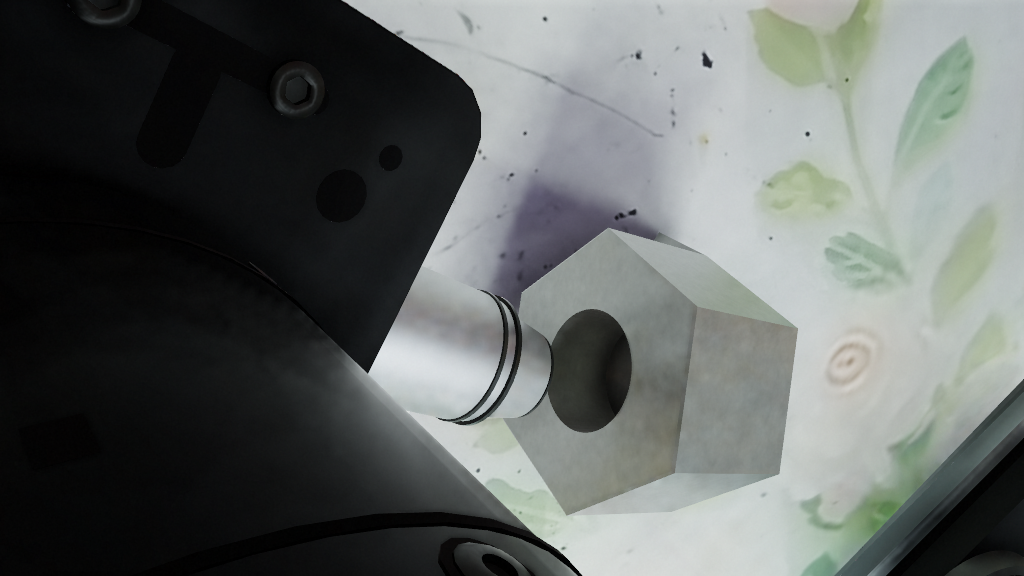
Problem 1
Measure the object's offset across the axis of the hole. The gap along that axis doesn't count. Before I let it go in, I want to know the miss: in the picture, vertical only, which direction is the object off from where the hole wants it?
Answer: Down

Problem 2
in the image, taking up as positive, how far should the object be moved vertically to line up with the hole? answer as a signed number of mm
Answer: +3 mm

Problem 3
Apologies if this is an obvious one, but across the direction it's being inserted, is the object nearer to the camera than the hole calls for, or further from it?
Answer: further

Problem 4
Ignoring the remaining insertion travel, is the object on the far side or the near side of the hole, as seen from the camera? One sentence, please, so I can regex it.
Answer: It is on the far side.

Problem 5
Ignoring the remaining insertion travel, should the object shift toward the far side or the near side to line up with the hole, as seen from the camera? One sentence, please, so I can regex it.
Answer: It should shift toward the near side.

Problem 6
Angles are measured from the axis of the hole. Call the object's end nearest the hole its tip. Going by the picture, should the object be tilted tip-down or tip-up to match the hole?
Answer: tip-up
